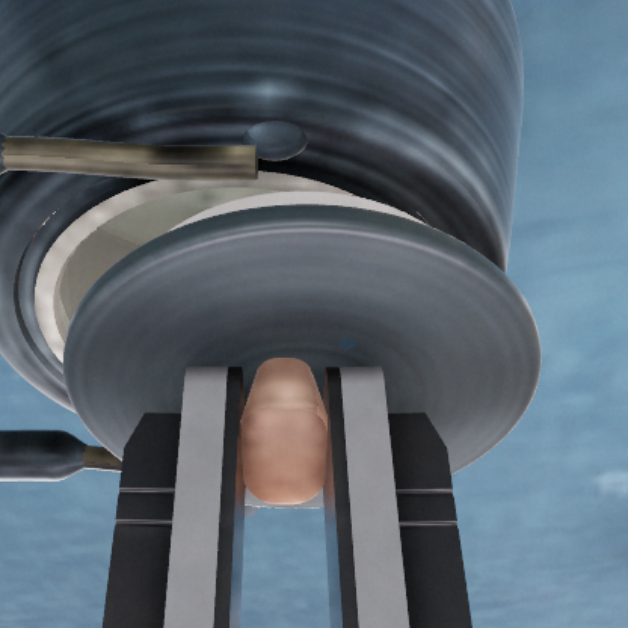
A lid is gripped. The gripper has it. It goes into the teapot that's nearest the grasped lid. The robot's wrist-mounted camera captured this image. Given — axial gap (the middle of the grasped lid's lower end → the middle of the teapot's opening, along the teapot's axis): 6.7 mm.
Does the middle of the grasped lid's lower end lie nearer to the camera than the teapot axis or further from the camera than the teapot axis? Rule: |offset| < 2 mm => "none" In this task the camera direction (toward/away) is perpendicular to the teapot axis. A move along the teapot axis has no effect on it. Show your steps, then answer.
Leading end at (297, 318), teapot at (236, 320)
Gap along the axis ≈ 6.7 mm
Pushed straight in, it lands at (296, 281)
Its miss has a component of 37.8 px nearer to the camera
Scale that way ≈ 4.43 px/mm
Offset = 37.8 / 4.43 = 8.5 mm
Answer: nearer
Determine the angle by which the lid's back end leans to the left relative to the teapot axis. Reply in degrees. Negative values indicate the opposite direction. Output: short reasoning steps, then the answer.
Leading end at (297, 318)
20 mm back along its center line: (299, 440)
If it were straight, that would be at (301, 442)
The difference has a component of 2.1 px to the left
At about 7.95 px/mm, that's 2.1 / 7.95 = 0.3 mm
Its back end leans asin(0.3 / 20) = 1° that way, so its leading end points to the right
Answer: 1
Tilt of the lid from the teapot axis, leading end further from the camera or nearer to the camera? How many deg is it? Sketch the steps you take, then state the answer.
If it were straight, the lid would be seen about 51° from end-on
It's seen about 50° from end-on
Its back end leans 51 - 50 = 1° nearer to the camera, so its leading end points further from the camera
Answer: further, 1 degree
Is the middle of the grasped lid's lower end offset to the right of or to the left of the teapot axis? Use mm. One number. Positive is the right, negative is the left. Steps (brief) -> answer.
Leading end at (297, 318), teapot at (236, 320)
Gap along the axis ≈ 6.7 mm
Pushed straight in, it lands at (296, 281)
Its miss has a component of 60.2 px to the right
Scale that way ≈ 6.9 px/mm
Offset = 60.2 / 6.9 = 8.7 mm
Answer: 8.7
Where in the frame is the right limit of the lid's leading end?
(474, 318)
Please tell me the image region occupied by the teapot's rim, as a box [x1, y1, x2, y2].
[56, 189, 417, 418]
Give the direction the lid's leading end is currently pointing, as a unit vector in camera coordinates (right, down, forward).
[0.03, -0.79, 0.61]
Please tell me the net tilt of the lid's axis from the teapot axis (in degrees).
1 degree
